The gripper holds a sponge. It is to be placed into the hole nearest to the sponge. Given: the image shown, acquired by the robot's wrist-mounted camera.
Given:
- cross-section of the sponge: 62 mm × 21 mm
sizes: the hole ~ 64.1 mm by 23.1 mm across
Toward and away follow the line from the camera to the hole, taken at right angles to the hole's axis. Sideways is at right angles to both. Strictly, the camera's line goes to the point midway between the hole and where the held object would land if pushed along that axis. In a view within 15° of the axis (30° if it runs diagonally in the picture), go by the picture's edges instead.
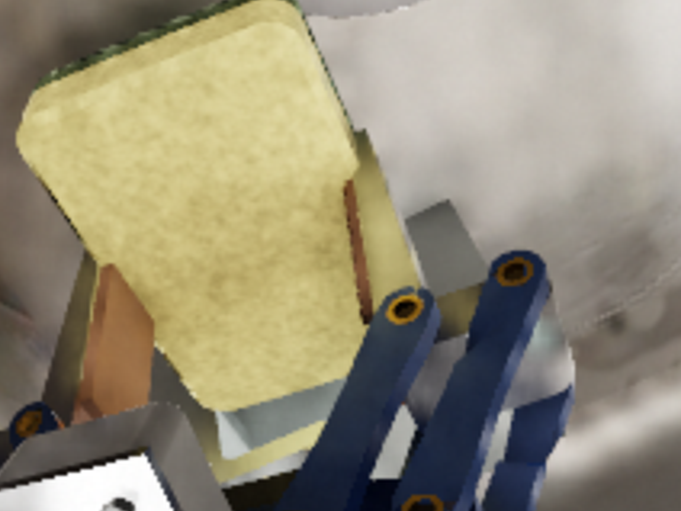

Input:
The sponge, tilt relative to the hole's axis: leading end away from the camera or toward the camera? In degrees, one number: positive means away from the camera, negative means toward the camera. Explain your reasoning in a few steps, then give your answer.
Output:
If it were straight, the sponge would be seen about 50° from end-on
It's seen about 46° from end-on
Its back end leans 50 - 46 = 4° toward the camera, so its leading end points away from the camera
Final answer: 4

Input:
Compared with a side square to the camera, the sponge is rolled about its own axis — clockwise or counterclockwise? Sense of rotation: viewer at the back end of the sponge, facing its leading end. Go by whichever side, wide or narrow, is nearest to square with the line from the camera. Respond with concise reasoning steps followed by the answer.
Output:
Across its leading end, its midline runs from (218, 389) to (423, 325)
Square to the camera, that would run from (223, 413) to (413, 303)
So it's rolled about 18° clockwise
Final answer: clockwise

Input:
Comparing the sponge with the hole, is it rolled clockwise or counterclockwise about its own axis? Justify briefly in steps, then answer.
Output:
Across its leading end, its midline runs from (218, 389) to (423, 325)
Matched to the hole, that would run from (219, 400) to (420, 315)
So it's rolled about 8° clockwise
Final answer: clockwise

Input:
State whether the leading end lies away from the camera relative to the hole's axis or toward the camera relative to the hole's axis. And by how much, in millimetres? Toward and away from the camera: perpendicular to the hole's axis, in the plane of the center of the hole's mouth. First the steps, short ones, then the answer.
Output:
Leading end at (318, 359), hole at (330, 381)
Gap along the axis ≈ 3.3 mm
Pushed straight in, it lands at (323, 367)
Its miss has a component of 15.9 px away from the camera
Scale that way ≈ 2.58 px/mm
Offset = 15.9 / 2.58 = 6.2 mm
Final answer: away, 6.2 mm
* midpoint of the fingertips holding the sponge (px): (242, 208)
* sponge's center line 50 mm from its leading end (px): (237, 218)
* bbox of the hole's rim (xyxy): [215, 302, 459, 462]
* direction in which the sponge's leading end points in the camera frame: [0.34, 0.74, 0.57]
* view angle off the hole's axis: 48°
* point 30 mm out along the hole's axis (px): (280, 300)
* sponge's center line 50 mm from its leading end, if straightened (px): (230, 213)
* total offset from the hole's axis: 6.2 mm
